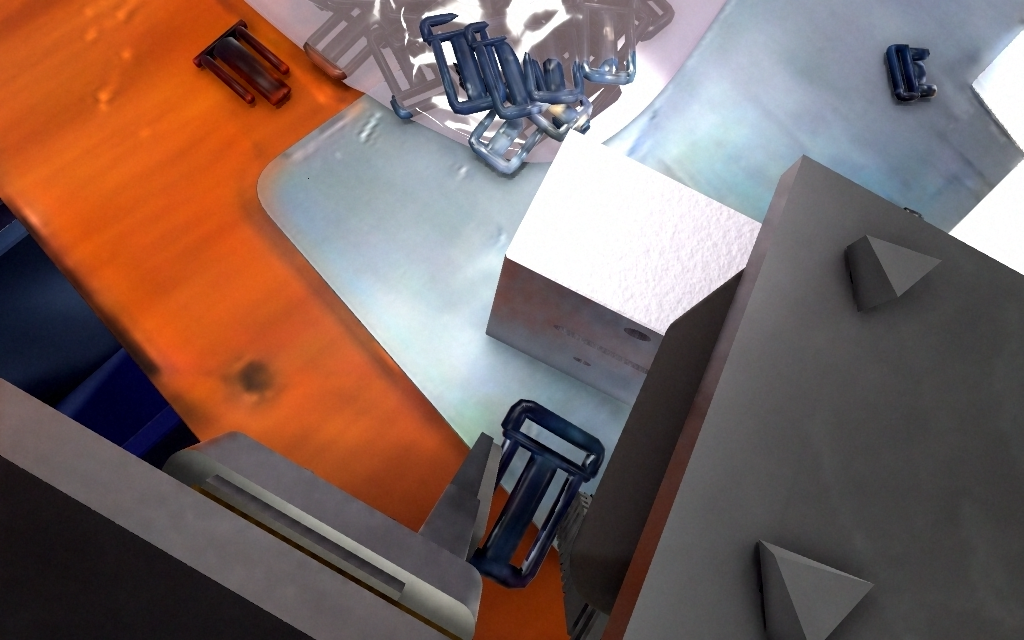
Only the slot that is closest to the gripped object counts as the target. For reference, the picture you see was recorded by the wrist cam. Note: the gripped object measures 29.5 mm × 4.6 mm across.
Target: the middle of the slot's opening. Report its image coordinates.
(604, 350)
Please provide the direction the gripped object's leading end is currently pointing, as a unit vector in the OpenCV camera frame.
[0.49, -0.85, 0.19]
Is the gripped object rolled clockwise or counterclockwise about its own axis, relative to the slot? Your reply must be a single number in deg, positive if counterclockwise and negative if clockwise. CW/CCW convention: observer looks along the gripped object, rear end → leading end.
-11
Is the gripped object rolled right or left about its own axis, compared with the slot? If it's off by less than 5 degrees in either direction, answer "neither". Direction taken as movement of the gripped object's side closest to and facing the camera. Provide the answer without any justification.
right
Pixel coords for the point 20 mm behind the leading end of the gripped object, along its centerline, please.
(529, 488)
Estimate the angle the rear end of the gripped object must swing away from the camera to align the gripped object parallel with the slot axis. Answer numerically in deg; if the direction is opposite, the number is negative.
0
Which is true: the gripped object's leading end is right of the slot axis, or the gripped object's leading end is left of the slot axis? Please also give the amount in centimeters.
0.18 cm left
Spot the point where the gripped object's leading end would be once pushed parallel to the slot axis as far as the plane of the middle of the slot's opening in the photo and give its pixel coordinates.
(599, 346)
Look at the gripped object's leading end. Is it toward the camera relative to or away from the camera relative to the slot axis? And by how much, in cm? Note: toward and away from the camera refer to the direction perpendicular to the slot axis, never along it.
0.23 cm toward
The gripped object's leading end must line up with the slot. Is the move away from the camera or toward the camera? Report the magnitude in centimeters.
0.23 cm away
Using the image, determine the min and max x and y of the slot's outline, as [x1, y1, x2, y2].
[553, 325, 656, 375]
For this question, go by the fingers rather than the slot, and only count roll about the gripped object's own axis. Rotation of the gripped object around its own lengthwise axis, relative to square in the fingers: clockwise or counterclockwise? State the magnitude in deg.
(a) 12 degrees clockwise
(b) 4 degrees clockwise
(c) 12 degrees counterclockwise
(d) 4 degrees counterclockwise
a
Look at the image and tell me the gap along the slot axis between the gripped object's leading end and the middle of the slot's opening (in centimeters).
2.20
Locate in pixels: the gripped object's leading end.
(565, 419)
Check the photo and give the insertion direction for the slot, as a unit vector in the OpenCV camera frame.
[0.44, -0.88, 0.20]
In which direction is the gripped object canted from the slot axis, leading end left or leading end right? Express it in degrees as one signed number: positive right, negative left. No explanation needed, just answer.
+3
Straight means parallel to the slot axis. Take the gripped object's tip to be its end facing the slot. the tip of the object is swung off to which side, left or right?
right
